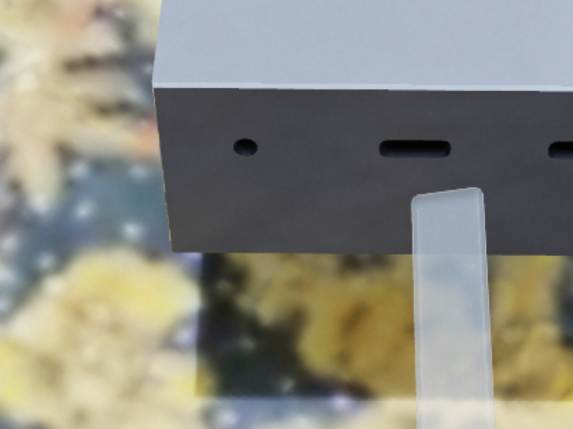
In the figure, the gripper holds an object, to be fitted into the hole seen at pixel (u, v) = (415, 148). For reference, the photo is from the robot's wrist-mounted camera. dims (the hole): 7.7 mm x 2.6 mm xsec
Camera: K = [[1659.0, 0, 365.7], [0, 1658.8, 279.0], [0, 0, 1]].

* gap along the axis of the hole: 14.3 mm

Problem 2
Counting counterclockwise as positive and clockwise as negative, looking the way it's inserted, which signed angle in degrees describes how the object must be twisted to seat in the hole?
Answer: -14°

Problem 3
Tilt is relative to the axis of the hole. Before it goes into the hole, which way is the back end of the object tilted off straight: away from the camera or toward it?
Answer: The back end is tilted 8° away from the camera.

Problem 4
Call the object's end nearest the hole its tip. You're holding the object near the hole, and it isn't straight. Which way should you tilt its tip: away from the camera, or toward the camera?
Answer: away
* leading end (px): (447, 193)
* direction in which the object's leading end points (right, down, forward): [-0.01, -0.85, 0.53]
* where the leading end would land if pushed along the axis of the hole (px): (442, 92)
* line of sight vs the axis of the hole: 45 degrees
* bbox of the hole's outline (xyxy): [378, 139, 451, 157]

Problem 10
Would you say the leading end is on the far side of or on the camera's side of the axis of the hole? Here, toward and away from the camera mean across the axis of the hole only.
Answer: camera's side
